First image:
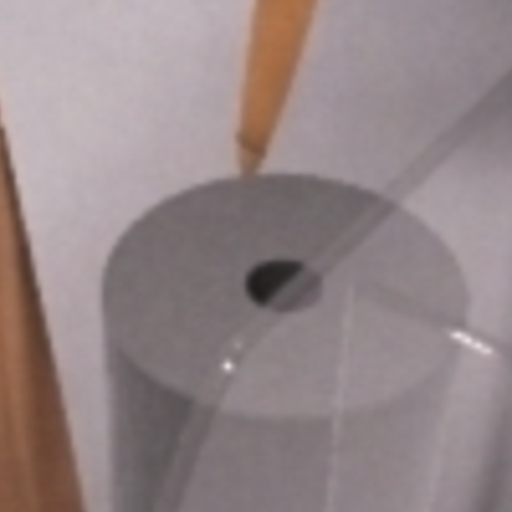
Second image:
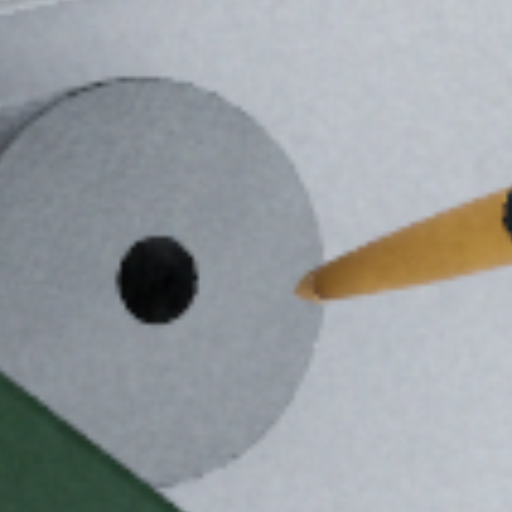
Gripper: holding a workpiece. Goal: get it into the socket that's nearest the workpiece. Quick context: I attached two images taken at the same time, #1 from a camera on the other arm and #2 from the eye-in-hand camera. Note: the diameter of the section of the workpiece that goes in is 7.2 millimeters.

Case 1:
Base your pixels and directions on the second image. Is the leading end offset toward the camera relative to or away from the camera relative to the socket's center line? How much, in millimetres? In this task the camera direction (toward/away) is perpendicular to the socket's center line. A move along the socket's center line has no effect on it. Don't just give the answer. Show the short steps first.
The second image: leading end at (293, 293), socket at (158, 280)
The first image: leading end at (244, 181), socket at (284, 285)
Let g be the gap along the axis, d the offset away from the second image's camera, and s the offset downward in the second image
s ≈ 2.5 mm
In the second image it looks 13.9 mm out along the axis: 0.53 g + 0.85 d - 0.01 s = 13.9
In the first image it looks 12.0 mm out along the axis: 0.75 g - 0.45 d + 0.49 s = 12.0
Solving: g = 17.6 mm, d = 5.4 mm
Answer: Away, 5.4 mm

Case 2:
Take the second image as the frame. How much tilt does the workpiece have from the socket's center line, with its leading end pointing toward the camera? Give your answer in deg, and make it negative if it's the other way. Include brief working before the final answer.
If it were straight, the workpiece would be seen about 36° from end-on
It's seen about 33° from end-on
Its rear end leans 36 - 33 = 3° toward the camera, so its leading end points away from the camera
Answer: -3

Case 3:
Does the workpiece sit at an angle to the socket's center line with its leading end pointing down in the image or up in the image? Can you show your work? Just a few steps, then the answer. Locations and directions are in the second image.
Leading end at (293, 293)
30 mm back along its center line: (458, 242)
If it were straight, that would be at (474, 281)
The difference has a component of 39.7 px up in the image
At about 10.03 px/mm, that's 39.7 / 10.03 = 4.0 mm
Its rear end leans asin(4.0 / 30) = 8° that way, so its leading end points down in the image
Answer: Down
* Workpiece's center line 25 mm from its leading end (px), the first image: (283, 8)
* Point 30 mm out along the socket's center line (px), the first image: (300, 88)
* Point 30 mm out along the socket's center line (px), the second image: (320, 267)
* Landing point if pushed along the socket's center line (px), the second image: (201, 299)
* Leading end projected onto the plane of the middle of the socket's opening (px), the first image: (238, 291)
